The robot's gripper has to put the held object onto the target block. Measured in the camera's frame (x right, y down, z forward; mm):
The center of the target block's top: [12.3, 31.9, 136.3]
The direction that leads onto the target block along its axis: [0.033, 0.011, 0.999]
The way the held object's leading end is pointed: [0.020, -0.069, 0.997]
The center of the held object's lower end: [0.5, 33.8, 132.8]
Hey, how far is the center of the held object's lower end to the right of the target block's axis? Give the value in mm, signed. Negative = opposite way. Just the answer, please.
-11.7
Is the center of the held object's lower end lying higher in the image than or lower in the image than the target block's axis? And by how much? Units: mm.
lower, 1.9 mm
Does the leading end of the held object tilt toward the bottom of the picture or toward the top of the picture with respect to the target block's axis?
up
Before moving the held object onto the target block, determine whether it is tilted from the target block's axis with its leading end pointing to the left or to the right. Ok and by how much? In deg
left, 0.8°
